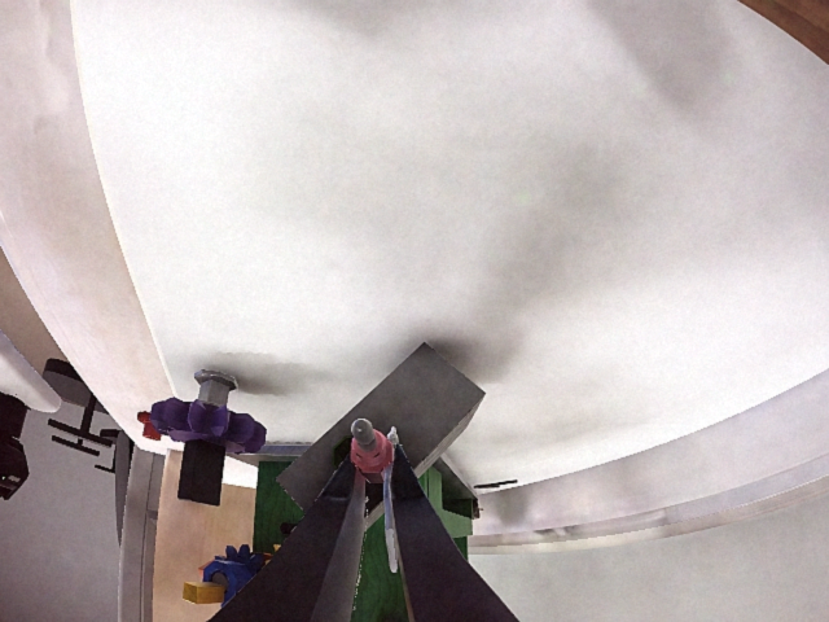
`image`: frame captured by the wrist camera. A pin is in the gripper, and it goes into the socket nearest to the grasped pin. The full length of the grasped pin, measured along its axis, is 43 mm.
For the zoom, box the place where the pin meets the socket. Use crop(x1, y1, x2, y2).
crop(320, 390, 480, 550)
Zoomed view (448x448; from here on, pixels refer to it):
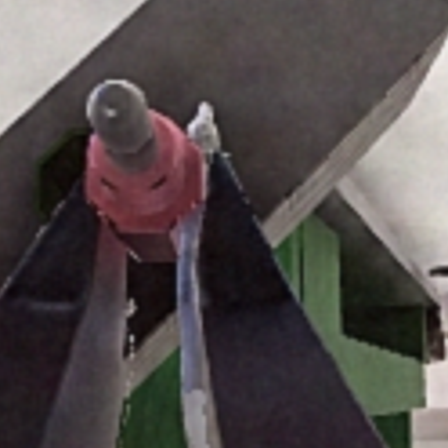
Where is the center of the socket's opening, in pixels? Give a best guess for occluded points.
[95, 188]
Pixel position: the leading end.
[160, 214]
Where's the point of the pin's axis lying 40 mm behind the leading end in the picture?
[117, 110]
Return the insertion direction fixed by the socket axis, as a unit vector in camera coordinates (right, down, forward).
[-0.03, 0.53, 0.85]
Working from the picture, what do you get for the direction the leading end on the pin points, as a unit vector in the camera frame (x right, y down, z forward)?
[-0.01, 0.53, 0.85]
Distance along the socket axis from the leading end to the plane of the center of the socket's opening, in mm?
Can't tell exactly when looking along the axis: about 0 to 12 mm. A look from the side would settle it.
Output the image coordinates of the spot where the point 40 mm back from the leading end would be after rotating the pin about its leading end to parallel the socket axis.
[129, 113]
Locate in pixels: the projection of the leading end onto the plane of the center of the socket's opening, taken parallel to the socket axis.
[162, 218]
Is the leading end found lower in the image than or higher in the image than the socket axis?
Lower
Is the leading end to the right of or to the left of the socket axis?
Right
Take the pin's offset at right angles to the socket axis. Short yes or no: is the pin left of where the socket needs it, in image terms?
No
